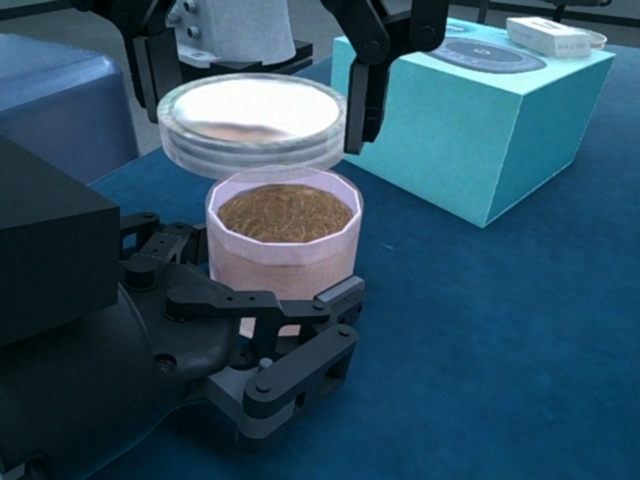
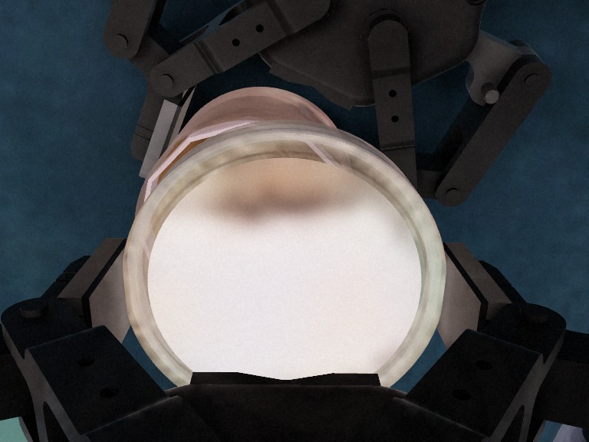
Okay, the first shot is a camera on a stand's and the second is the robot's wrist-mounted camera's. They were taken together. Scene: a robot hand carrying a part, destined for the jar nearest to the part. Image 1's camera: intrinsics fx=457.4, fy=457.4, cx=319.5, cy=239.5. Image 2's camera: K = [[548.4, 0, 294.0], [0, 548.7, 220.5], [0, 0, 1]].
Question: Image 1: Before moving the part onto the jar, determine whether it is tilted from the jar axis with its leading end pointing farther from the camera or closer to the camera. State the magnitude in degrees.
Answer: farther, 1°
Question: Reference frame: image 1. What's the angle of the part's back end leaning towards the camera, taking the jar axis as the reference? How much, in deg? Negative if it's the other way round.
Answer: 1
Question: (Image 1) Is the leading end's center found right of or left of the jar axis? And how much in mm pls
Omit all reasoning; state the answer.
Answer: left, 13 mm
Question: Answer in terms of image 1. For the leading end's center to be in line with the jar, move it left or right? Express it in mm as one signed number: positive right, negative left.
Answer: 13
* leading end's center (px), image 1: (258, 136)
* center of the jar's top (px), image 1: (287, 200)
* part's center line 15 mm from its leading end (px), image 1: (257, 103)
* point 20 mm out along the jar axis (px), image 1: (287, 164)
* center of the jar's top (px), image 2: (247, 233)
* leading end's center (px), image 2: (285, 267)
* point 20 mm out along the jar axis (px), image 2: (243, 258)
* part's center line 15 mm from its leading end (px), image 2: (285, 293)
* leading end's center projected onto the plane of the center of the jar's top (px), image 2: (284, 222)
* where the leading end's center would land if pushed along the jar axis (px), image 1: (260, 200)
